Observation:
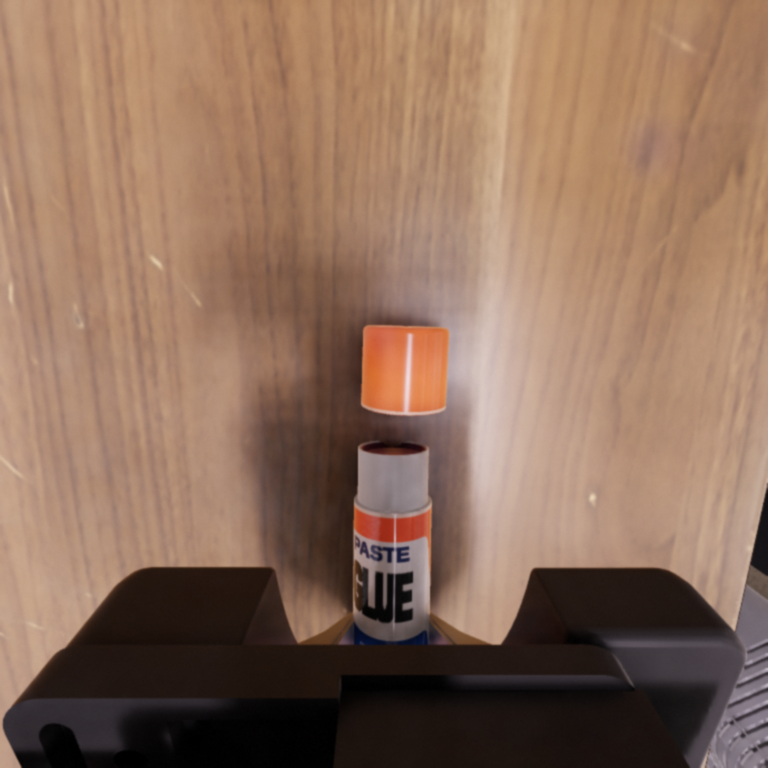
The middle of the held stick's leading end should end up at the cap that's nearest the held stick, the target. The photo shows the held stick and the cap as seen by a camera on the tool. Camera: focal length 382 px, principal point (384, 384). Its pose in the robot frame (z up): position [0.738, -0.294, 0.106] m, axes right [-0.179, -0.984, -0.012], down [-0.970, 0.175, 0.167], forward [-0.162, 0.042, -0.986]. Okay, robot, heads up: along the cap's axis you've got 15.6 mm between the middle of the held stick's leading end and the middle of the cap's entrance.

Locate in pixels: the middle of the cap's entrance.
(403, 405)

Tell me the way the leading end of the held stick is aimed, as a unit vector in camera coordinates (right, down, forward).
[0.01, -1.00, -0.06]

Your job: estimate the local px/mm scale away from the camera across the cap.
0.7

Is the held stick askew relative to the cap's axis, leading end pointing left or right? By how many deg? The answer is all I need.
Left, 1.4 degrees

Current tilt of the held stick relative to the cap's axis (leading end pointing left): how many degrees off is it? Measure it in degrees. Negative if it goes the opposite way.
1.4

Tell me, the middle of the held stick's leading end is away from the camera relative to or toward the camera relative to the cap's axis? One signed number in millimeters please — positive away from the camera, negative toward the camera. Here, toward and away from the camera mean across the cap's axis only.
3.8

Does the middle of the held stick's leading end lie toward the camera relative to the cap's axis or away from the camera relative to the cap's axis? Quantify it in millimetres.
Away, 3.8 mm

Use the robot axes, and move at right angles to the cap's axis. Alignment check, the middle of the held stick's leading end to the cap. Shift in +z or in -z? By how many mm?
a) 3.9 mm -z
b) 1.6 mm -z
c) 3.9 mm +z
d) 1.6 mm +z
c

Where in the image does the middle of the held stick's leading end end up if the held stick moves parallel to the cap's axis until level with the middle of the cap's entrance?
(394, 402)

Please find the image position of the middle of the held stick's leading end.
(393, 446)

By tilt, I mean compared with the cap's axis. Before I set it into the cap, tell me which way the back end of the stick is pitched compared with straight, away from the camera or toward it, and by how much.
Toward the camera by 6.5°

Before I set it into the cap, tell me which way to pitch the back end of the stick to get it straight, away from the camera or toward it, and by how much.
Away from the camera by 6.5°

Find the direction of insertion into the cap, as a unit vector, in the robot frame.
[0.98, -0.21, 0.00]

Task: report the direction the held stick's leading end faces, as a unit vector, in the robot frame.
[0.98, -0.19, -0.11]

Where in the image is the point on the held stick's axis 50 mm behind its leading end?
(391, 588)

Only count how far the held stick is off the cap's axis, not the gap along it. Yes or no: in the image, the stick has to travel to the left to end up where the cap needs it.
No

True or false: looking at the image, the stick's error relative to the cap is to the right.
False

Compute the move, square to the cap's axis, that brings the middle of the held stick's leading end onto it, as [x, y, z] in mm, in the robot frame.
[-0.6, -2.6, 3.9]

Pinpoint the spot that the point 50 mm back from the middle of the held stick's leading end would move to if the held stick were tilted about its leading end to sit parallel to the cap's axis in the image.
(388, 578)

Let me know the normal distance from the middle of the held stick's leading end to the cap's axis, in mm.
4.7 mm
